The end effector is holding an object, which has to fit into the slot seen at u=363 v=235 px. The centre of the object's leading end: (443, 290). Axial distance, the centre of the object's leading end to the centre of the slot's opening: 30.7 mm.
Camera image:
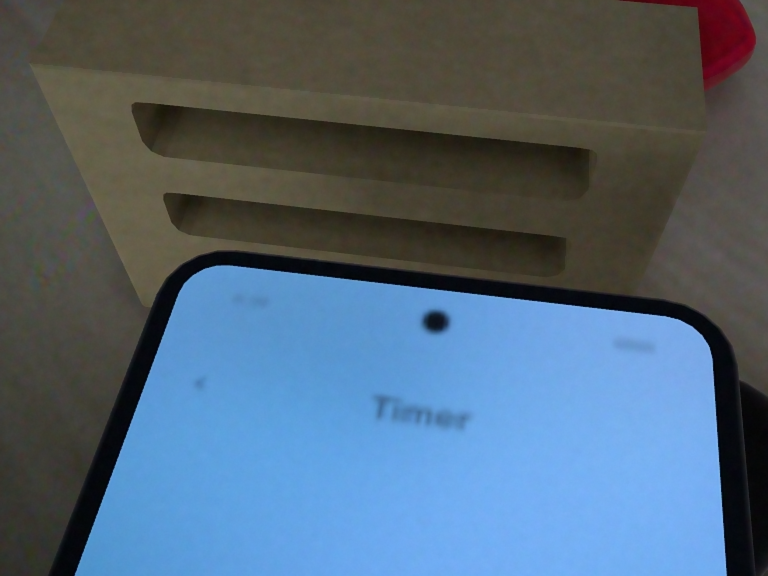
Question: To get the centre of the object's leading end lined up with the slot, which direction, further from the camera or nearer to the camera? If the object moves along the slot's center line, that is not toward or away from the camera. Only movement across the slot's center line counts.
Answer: Further
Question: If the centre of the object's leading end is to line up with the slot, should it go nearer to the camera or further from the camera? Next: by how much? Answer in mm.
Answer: 32.8 mm further
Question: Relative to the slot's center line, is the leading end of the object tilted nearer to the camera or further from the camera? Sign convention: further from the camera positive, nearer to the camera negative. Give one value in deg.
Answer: 1
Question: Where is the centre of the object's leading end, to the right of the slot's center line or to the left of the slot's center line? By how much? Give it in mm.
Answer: 14.0 mm right
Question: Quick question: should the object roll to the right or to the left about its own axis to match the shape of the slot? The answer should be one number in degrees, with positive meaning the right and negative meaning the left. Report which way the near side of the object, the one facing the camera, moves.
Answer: 1
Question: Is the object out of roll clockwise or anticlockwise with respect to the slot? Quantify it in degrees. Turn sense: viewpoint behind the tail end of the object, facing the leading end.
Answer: 1° anticlockwise
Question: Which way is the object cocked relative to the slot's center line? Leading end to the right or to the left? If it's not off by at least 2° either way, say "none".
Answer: none
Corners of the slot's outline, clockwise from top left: (160, 191), (574, 238), (561, 279), (175, 233)
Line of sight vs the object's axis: 55°
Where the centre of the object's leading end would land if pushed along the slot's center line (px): (465, 128)
